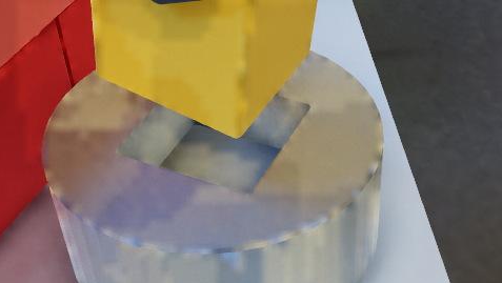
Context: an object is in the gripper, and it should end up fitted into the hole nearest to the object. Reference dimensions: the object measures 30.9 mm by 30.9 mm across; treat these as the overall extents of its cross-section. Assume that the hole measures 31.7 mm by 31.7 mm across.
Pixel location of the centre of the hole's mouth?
[216, 128]

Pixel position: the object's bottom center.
[207, 62]

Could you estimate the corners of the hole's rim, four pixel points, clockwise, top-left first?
[187, 70], [312, 105], [249, 194], [112, 152]

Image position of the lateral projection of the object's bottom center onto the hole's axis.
[207, 50]

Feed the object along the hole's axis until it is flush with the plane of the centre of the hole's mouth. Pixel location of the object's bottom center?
[216, 141]

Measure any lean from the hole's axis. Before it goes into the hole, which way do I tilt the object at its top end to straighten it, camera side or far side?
Far side

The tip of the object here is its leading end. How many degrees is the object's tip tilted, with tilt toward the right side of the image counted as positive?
-7°

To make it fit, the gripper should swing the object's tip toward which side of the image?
Right

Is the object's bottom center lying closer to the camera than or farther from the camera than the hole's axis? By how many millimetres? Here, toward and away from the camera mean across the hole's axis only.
4 mm closer

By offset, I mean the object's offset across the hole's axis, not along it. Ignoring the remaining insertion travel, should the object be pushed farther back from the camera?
Yes.

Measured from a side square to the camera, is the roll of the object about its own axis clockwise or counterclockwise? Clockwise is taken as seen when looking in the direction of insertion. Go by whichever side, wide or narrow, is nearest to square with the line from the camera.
Clockwise
